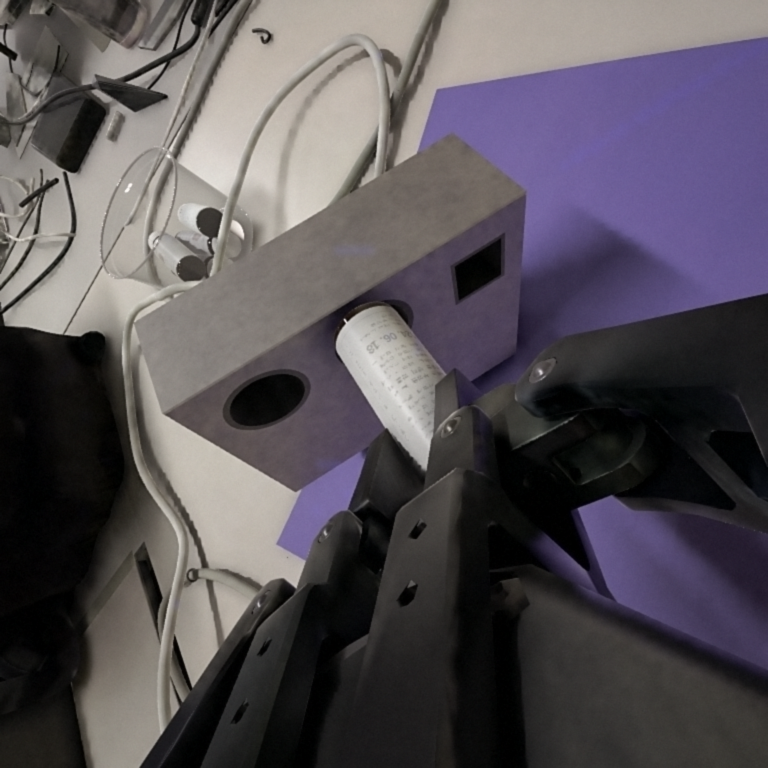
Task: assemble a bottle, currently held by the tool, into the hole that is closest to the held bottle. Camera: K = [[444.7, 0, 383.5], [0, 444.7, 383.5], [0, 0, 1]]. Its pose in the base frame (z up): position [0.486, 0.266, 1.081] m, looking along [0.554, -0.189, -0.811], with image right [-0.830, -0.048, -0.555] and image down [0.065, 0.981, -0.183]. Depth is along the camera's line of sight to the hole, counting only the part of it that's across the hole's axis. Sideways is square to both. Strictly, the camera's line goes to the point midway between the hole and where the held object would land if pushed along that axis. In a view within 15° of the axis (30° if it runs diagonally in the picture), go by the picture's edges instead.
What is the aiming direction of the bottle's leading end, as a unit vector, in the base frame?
[0.64, -0.77, -0.02]

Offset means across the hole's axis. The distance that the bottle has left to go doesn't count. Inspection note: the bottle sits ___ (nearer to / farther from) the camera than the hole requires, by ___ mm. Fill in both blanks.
Nearer to, 15.0 mm

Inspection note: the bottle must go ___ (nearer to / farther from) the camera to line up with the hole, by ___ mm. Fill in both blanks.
Farther from, 15.0 mm

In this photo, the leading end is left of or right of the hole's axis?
left

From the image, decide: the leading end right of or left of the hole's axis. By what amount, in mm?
left, 1.9 mm

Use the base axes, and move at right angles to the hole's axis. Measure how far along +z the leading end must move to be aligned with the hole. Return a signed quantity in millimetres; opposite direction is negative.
-14.8

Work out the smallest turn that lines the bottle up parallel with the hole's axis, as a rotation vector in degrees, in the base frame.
[-1, -1, -1]

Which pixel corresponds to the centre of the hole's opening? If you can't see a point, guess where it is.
x=375, y=335

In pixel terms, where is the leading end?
x=363, y=327

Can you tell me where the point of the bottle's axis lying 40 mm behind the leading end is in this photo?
x=426, y=416

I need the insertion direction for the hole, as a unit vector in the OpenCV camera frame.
[-0.48, -0.72, 0.49]

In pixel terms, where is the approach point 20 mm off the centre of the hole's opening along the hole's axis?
x=402, y=373

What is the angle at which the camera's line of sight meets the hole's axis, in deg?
55°

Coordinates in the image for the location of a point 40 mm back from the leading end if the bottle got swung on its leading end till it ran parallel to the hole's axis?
x=426, y=417

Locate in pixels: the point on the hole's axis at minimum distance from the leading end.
x=382, y=344

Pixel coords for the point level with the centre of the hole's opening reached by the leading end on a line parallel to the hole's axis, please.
x=356, y=317
